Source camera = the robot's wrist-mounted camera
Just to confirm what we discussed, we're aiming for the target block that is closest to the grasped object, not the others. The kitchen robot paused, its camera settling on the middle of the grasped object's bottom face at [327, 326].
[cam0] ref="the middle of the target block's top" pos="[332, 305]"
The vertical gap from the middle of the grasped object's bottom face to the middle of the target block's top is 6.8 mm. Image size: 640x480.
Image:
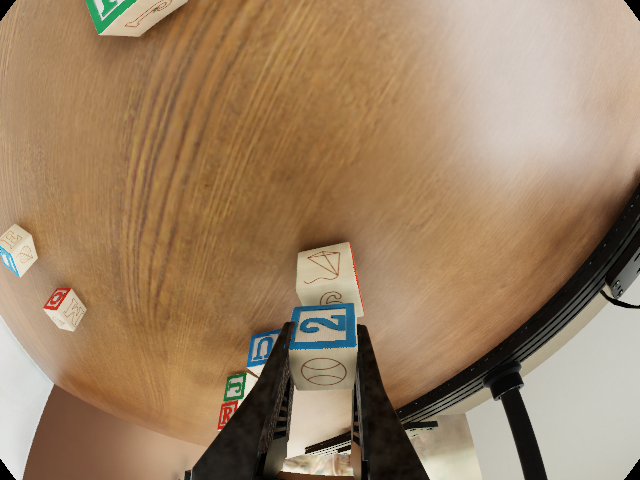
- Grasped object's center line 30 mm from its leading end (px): [323, 372]
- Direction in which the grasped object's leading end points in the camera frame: [0.07, -0.39, 0.92]
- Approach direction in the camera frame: [-0.03, -0.58, 0.81]
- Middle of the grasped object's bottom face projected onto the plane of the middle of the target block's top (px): [326, 316]
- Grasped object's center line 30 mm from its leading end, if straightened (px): [330, 379]
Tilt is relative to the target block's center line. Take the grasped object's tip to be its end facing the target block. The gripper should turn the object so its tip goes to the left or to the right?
So the tip goes to the left.
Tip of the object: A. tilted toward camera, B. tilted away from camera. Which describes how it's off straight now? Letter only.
B
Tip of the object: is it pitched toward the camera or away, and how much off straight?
Away, 13°
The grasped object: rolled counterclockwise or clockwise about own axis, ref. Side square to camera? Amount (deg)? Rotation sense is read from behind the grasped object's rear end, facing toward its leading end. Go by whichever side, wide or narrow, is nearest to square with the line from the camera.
Counterclockwise, 11°
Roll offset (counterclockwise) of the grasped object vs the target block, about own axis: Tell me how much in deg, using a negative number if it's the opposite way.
-6
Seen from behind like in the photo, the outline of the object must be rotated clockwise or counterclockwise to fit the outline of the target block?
counterclockwise
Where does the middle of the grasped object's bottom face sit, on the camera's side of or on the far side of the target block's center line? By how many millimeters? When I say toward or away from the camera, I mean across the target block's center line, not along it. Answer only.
Far side, 9.0 mm
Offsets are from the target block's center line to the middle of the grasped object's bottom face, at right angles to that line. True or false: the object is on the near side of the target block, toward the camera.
False
